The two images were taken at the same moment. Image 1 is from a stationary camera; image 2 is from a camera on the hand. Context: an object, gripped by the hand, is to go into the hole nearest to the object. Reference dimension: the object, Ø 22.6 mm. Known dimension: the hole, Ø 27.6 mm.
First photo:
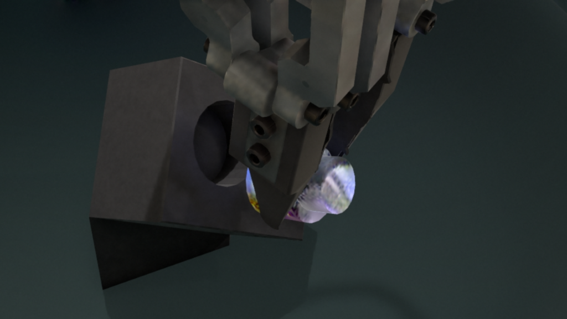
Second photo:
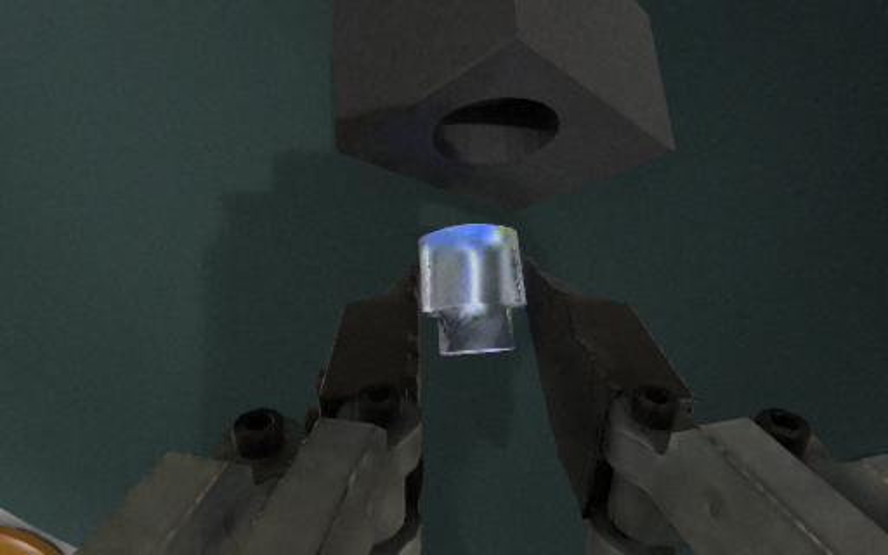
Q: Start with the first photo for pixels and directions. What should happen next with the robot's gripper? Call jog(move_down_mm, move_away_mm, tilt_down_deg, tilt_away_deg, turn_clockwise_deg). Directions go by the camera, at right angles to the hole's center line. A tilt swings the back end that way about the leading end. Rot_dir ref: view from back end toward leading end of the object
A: jog(-11.4, 1.0, -4, -3, 0)
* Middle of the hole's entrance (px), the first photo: (227, 143)
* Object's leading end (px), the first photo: (268, 179)
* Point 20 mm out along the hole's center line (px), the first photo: (271, 141)
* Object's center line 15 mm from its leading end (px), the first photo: (307, 182)
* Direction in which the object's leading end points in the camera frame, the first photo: [-0.76, -0.05, 0.65]
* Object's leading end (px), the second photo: (467, 234)
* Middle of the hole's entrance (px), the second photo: (495, 134)
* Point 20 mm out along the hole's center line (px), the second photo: (504, 220)
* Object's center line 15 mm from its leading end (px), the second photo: (473, 300)
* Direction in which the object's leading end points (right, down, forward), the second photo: [-0.08, -0.98, 0.18]
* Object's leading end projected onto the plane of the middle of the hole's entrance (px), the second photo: (460, 155)
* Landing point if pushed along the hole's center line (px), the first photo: (225, 178)
